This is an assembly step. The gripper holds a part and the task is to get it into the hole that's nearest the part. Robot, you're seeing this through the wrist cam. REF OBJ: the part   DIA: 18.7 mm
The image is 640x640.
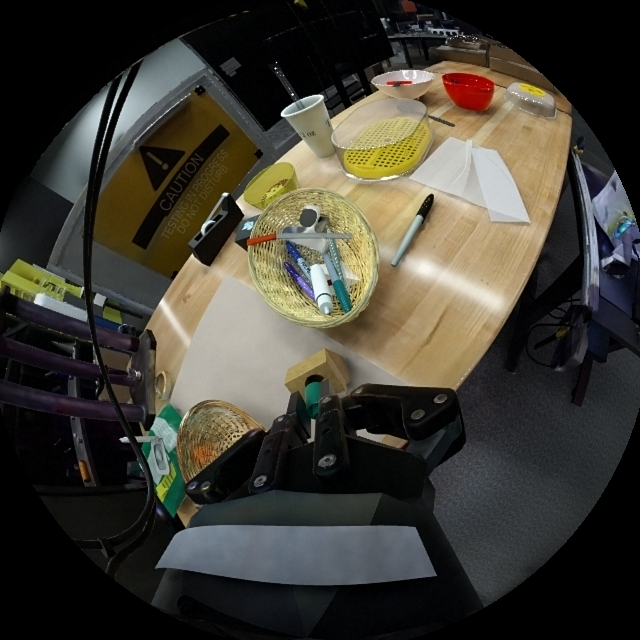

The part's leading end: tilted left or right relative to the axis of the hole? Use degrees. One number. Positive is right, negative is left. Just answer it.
-4
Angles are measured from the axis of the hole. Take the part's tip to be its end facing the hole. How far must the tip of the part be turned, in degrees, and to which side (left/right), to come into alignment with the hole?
4 degrees, right
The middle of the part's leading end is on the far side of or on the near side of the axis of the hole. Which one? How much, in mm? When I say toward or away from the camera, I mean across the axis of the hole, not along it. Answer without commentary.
Far side, 0.4 mm
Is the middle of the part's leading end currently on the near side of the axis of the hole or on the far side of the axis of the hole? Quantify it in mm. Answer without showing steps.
Far side, 0.4 mm
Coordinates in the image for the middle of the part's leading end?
[315, 391]
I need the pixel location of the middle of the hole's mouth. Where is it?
[315, 384]
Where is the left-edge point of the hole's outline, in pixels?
[304, 384]
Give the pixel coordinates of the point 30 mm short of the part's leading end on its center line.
[318, 411]
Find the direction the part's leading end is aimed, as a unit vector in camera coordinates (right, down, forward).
[-0.08, -0.19, 0.98]
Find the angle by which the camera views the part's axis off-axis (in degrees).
29°
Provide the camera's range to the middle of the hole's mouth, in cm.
20.6 cm
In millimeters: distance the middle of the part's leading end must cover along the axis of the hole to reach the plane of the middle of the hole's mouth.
13.0 mm
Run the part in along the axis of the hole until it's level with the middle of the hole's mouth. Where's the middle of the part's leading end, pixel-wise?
[315, 384]
